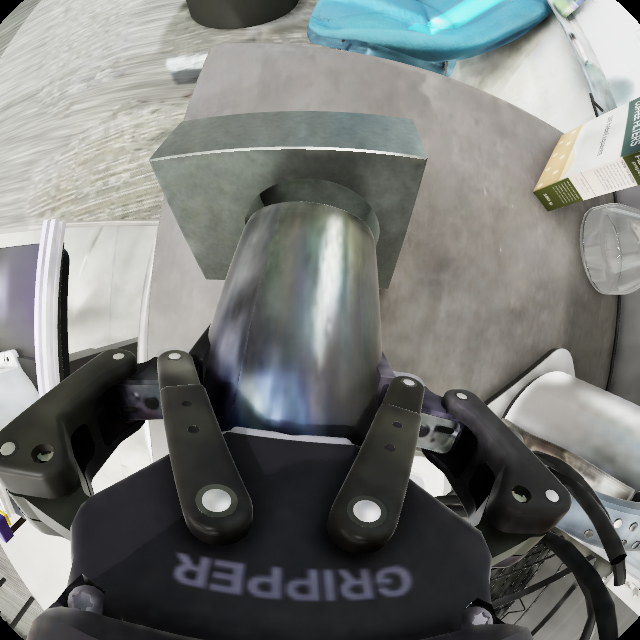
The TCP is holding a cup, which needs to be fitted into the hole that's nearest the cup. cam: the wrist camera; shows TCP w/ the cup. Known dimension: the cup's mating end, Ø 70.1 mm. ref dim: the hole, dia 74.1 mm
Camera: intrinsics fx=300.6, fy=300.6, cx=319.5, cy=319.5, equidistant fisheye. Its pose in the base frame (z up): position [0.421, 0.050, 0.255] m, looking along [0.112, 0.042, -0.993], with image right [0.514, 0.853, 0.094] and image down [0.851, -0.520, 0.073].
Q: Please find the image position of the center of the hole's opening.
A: [311, 233]

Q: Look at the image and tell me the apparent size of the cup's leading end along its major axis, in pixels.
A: 126

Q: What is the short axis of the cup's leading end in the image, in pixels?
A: 55

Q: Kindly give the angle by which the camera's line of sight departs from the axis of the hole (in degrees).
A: 45.9

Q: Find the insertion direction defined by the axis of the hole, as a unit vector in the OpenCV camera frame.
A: [0.07, -0.88, 0.47]

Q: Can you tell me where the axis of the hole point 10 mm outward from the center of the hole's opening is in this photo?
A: [309, 246]

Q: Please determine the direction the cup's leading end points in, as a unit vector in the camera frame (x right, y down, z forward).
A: [0.11, -0.98, 0.16]

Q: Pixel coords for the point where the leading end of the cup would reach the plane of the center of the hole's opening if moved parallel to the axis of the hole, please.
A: [313, 211]

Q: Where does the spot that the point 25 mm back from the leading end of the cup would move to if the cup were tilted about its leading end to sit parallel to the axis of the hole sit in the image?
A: [304, 275]

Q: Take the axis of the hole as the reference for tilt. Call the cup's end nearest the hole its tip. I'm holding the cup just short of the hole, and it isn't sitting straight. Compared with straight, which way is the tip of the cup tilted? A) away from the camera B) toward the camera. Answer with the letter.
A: B

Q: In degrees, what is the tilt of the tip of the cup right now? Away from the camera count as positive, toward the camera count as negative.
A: -18.6°

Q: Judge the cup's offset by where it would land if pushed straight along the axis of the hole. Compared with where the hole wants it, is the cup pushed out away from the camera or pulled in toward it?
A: Pulled in

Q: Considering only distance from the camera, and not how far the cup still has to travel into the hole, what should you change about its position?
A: Move it farther from the camera

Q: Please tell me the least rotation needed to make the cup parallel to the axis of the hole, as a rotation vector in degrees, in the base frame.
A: [-12, -14, 0]

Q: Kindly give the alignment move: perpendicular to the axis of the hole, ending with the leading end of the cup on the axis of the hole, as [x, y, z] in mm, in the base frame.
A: [7.4, -4.4, -13.9]

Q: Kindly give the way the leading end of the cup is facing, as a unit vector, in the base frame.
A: [-0.76, 0.61, -0.22]
